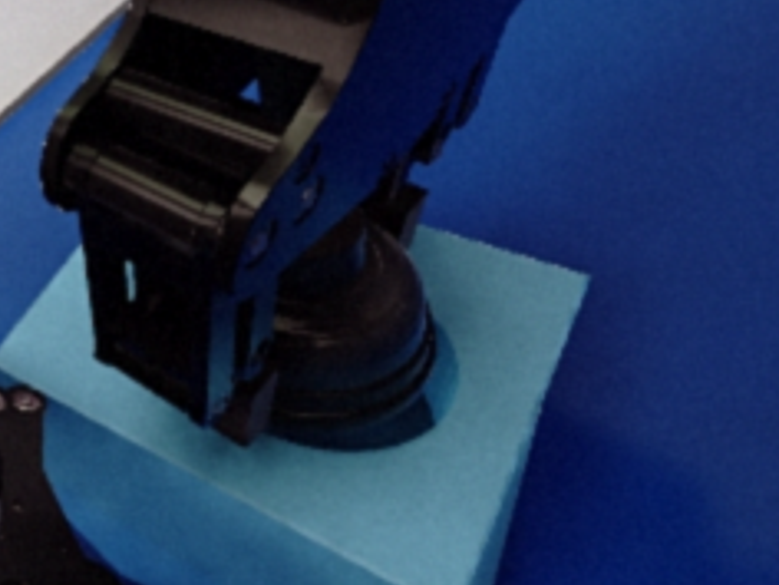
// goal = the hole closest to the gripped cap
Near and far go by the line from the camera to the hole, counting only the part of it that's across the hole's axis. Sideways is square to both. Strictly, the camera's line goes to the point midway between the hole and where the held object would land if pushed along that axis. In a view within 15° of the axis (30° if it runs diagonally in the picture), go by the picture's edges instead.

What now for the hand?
Tilt the gripped cap's tail end 4.7° right, pivoting on its leading end. Shift the gripped cap 0.003 m right. Then slide it straight in.

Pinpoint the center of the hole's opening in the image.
(307, 342)

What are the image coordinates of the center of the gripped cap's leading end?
(289, 332)

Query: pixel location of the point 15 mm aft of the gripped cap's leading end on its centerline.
(291, 278)

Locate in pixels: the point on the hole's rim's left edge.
(176, 309)

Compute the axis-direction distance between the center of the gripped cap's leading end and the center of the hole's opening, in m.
0.002 m

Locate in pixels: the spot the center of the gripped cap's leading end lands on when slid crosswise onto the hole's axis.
(308, 336)

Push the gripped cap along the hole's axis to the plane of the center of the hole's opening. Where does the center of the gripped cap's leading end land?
(288, 338)
